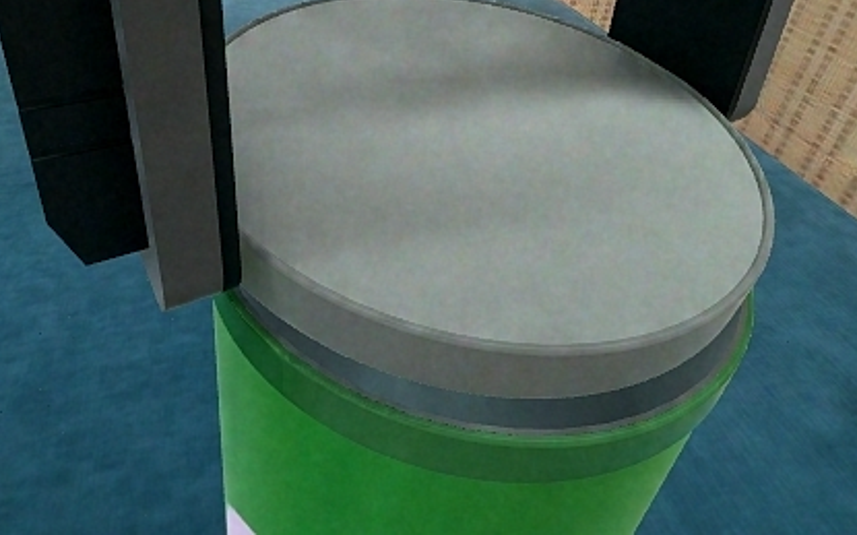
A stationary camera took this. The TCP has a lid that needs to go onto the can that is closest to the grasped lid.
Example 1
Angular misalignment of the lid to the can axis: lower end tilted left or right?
Left

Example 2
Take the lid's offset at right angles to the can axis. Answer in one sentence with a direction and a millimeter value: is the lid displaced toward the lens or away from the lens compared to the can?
It is displaced 3 mm away from the lens.

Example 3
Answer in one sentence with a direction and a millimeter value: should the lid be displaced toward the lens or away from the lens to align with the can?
It should be displaced 3 mm toward the lens.

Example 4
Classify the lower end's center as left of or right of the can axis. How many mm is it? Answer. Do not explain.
Left, 2 mm

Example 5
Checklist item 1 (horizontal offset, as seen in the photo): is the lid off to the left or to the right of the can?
Left

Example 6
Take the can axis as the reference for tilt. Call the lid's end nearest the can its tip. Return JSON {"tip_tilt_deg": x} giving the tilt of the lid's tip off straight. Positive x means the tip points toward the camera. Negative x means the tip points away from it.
{"tip_tilt_deg": -4}

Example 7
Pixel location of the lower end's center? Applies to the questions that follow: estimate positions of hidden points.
[461, 149]

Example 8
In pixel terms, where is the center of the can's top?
[471, 197]

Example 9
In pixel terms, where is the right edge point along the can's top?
[747, 256]

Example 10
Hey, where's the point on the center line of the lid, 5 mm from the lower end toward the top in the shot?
[469, 118]

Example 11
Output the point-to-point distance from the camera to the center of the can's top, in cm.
8.3 cm

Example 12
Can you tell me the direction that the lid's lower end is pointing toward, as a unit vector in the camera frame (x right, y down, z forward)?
[-0.11, 0.81, 0.57]

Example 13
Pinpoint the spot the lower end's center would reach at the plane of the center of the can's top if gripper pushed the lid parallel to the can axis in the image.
[455, 181]
